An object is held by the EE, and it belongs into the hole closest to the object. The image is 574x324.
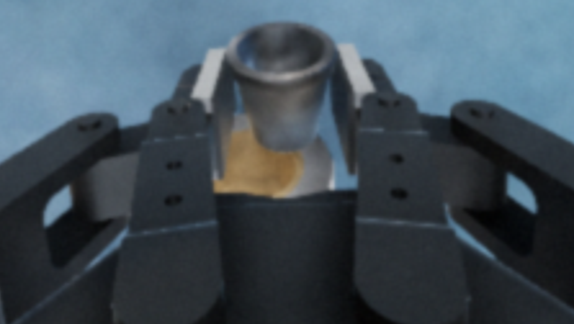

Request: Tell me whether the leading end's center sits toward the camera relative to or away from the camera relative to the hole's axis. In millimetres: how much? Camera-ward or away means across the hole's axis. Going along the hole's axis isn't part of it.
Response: away, 10.4 mm

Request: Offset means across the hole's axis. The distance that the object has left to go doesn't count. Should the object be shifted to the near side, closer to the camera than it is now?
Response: Yes

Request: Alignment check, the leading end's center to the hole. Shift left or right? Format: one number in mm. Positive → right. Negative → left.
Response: -11.4

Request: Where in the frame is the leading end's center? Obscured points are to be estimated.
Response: [284, 131]

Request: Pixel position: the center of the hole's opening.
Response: [249, 165]

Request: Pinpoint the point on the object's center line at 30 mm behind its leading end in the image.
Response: [281, 50]

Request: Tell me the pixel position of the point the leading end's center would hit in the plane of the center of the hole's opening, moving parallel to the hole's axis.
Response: [285, 138]

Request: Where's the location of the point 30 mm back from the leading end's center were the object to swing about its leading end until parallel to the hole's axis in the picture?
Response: [279, 49]
